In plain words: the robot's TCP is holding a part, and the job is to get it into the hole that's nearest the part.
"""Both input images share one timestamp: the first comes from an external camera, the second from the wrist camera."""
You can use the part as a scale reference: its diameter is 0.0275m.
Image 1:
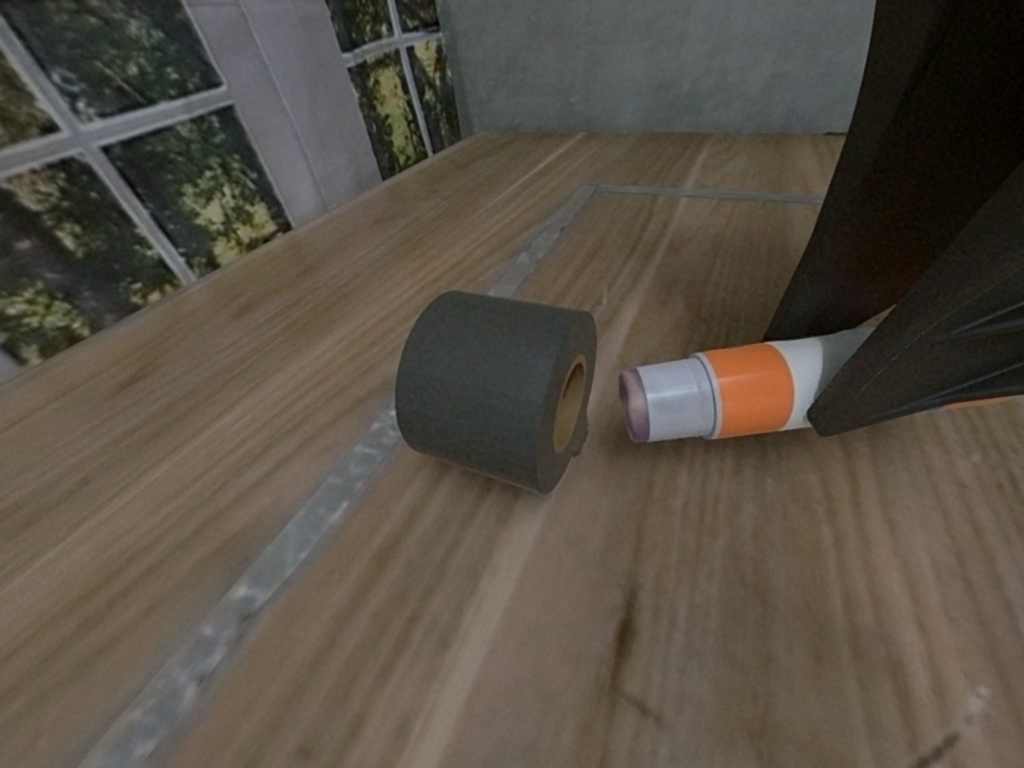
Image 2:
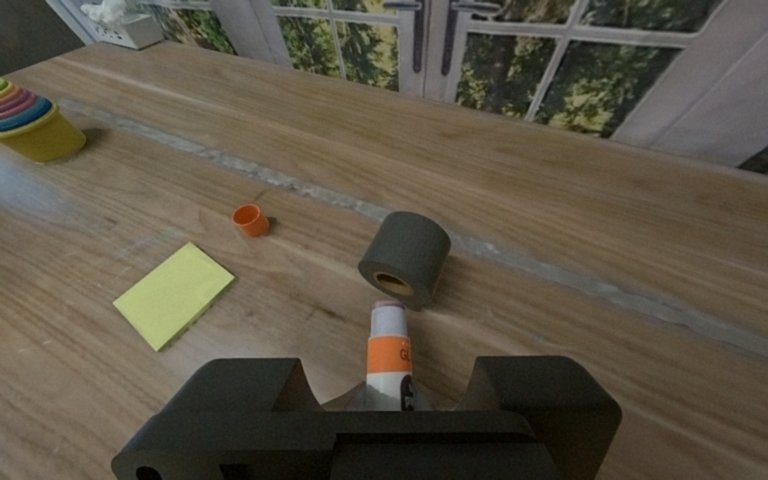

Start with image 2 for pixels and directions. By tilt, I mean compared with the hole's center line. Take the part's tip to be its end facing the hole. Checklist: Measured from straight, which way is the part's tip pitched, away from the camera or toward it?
The tip is pitched 9.7° away from the camera.
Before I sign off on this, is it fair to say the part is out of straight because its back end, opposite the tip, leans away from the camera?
No
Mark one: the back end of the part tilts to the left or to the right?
right
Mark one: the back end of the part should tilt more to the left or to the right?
left
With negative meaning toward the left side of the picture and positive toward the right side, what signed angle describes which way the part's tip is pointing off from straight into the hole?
-24.0°
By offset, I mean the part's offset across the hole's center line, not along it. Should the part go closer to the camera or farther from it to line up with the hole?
Farther
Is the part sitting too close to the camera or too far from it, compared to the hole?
Too close
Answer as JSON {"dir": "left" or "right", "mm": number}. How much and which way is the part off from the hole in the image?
{"dir": "right", "mm": 3}
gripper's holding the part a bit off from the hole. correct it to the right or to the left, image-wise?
to the left
